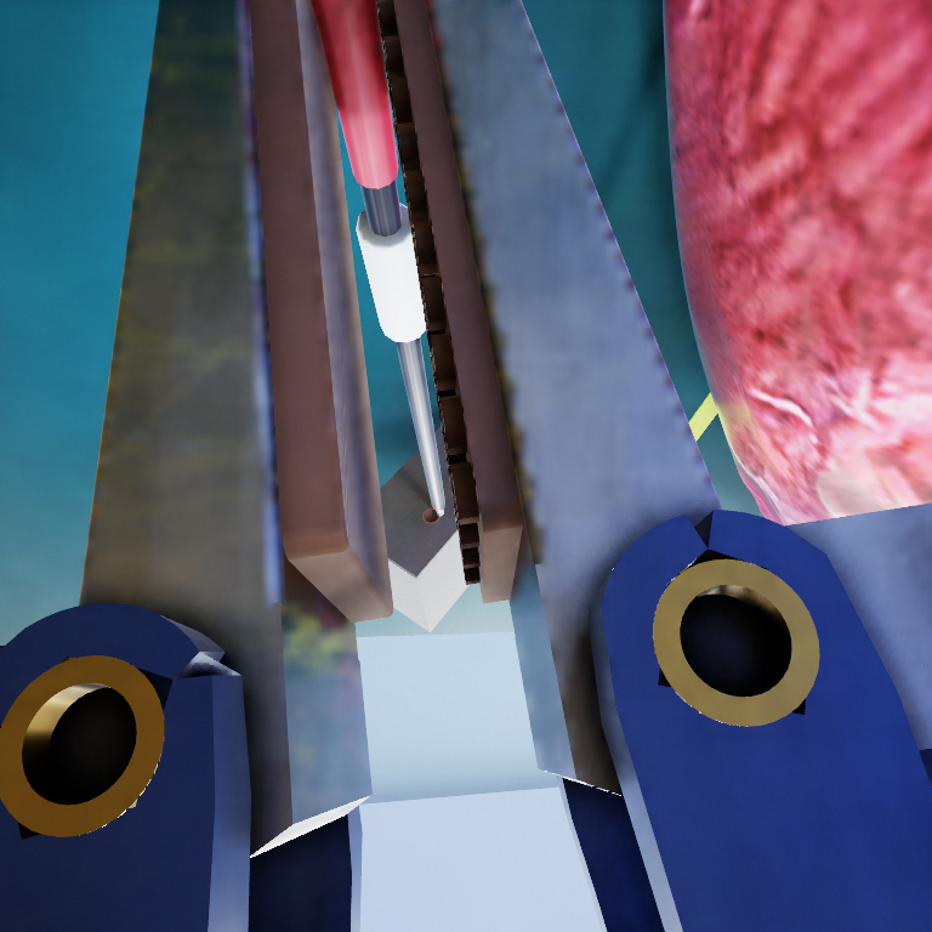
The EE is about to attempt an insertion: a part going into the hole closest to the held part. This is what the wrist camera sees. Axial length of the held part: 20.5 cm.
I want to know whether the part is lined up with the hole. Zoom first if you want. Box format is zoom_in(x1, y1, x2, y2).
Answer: zoom_in(390, 420, 520, 550)
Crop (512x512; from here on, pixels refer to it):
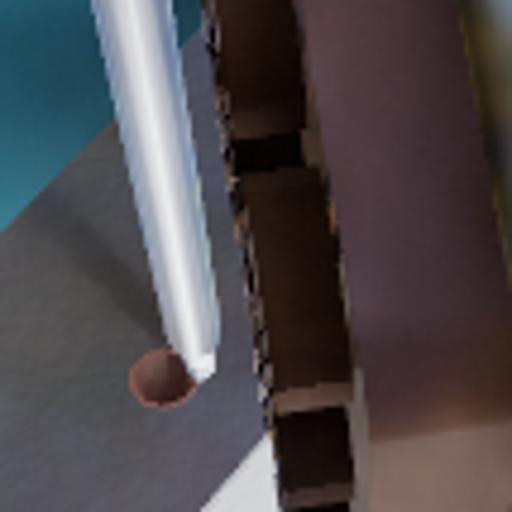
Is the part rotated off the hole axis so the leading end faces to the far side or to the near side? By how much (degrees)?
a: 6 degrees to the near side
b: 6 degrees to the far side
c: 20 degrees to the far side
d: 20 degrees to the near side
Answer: c
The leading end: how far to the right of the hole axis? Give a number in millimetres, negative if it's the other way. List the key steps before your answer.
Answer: Leading end at (200, 366), hole at (164, 378)
Gap along the axis ≈ 1.1 mm
Pushed straight in, it lands at (201, 373)
Its miss has a component of 37.3 px right
Scale that way ≈ 12.49 px/mm
Offset = 37.3 / 12.49 = 3.0 mm
Final answer: 3.0
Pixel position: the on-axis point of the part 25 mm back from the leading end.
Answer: (183, 278)
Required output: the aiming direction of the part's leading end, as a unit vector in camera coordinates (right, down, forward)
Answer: [0.01, 0.31, 0.95]
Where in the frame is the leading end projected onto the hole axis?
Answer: (163, 370)
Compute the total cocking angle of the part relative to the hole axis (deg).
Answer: 20 degrees
